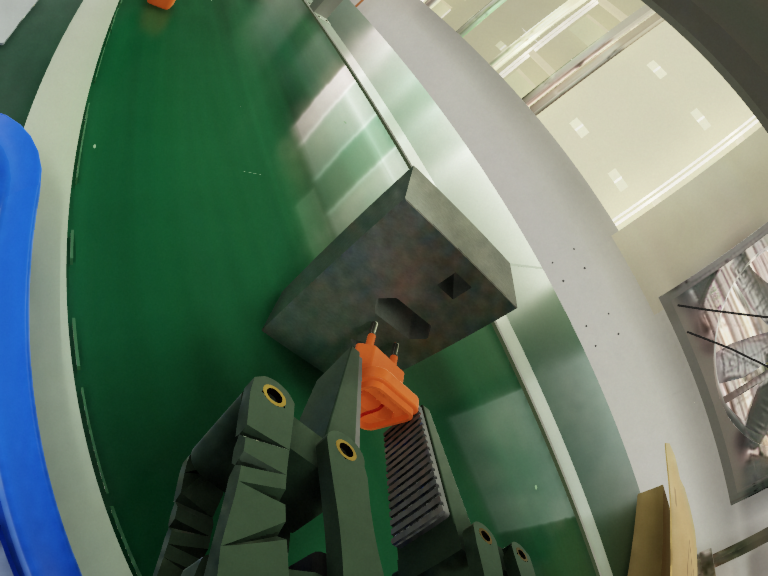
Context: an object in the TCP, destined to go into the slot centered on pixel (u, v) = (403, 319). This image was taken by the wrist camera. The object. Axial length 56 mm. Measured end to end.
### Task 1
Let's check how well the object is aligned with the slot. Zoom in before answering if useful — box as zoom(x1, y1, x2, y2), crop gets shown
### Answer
zoom(240, 270, 430, 460)
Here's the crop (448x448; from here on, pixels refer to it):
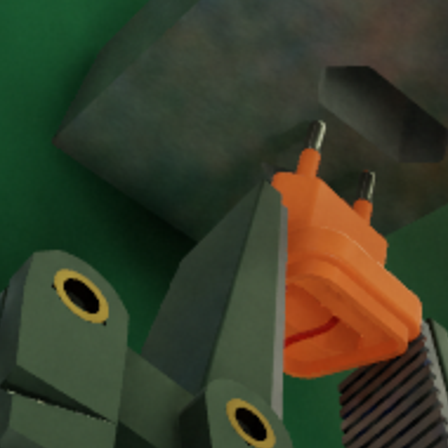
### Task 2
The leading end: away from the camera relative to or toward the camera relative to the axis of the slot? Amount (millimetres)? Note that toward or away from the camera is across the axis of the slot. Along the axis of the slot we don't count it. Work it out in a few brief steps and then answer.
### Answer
Leading end at (343, 150), slot at (384, 116)
Gap along the axis ≈ 2.1 mm
Pushed straight in, it lands at (345, 143)
Its miss has a component of 33.5 px away from the camera
Scale that way ≈ 3.23 px/mm
Offset = 33.5 / 3.23 = 10.4 mm
Answer: 10.4 mm away
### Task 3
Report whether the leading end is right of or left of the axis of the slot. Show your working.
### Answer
Leading end at (343, 150), slot at (384, 116)
Gap along the axis ≈ 2.1 mm
Pushed straight in, it lands at (345, 143)
Its miss has a component of 33.1 px left
Scale that way ≈ 4.72 px/mm
Offset = 33.1 / 4.72 = 7.0 mm
Answer: Left
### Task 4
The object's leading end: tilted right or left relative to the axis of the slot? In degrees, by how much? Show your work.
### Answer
Leading end at (343, 150)
50 mm back along its center line: (302, 349)
If it were straight, that would be at (298, 352)
The difference has a component of 3.0 px right
At about 5.64 px/mm, that's 3.0 / 5.64 = 0.5 mm
Its back end leans asin(0.5 / 50) = 1° that way, so its leading end points left
Answer: 1 degree left
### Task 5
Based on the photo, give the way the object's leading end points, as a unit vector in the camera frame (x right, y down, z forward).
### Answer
[0.15, -0.62, 0.77]
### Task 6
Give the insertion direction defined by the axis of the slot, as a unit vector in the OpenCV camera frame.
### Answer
[0.16, -0.64, 0.75]
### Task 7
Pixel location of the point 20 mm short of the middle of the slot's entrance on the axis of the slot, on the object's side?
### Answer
(371, 189)
